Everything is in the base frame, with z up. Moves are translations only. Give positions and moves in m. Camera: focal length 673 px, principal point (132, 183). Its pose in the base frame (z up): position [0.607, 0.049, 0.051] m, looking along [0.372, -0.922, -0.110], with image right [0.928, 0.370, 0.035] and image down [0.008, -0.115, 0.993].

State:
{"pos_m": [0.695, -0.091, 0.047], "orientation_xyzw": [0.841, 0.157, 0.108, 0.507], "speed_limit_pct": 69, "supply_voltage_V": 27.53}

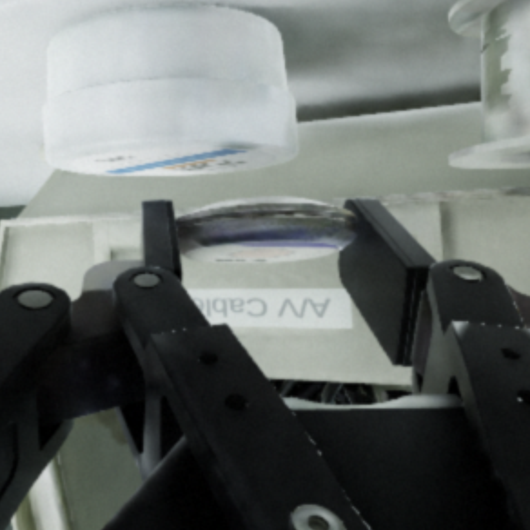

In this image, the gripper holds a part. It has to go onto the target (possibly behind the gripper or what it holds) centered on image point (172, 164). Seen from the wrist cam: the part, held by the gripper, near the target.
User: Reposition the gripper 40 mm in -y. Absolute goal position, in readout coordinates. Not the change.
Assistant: [0.695, -0.131, 0.047]
